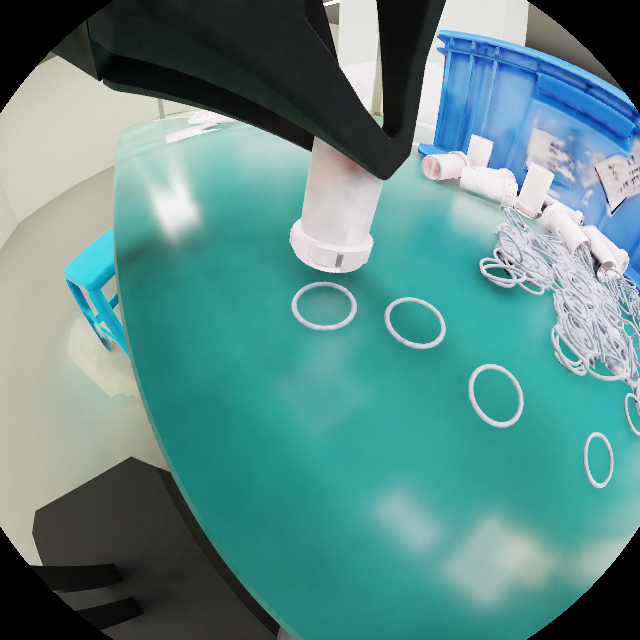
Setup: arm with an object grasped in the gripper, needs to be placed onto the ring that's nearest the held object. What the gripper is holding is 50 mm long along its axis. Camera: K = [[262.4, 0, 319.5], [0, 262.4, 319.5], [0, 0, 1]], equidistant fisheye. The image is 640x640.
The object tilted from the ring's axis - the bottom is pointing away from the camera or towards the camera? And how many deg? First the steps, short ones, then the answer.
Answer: Bottom at [328, 254]
30 mm back along its center line: [345, 179]
If it were straight, that would be at [332, 180]
The difference has a component of 3.7 px away from the camera
At about 0.98 px/mm, that's 3.7 / 0.98 = 3.8 mm
Its rear end leans asin(3.8 / 30) = 7° that way, so its bottom points towards the camera
Answer: towards, 7 degrees
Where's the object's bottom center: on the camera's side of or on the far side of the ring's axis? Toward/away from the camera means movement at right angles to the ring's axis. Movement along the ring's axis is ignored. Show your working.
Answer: Bottom at [328, 254], ring at [324, 303]
Gap along the axis ≈ 10.5 mm
Pushed straight on, it lands at [327, 275]
Its miss has a component of 27.6 px away from the camera
Scale that way ≈ 1.76 px/mm
Offset = 27.6 / 1.76 = 15.7 mm
Answer: far side
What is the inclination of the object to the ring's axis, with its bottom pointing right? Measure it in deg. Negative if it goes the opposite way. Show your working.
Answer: Bottom at [328, 254]
30 mm back along its center line: [345, 179]
If it were straight, that would be at [332, 180]
The difference has a component of 13.1 px right
At about 3.09 px/mm, that's 13.1 / 3.09 = 4.2 mm
Its rear end leans asin(4.2 / 30) = 8° that way, so its bottom points left
Answer: -8
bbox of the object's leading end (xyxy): [294, 239, 362, 274]
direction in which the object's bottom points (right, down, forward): [-0.17, 0.72, 0.68]
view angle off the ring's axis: 44 degrees
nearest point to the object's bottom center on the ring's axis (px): [325, 281]
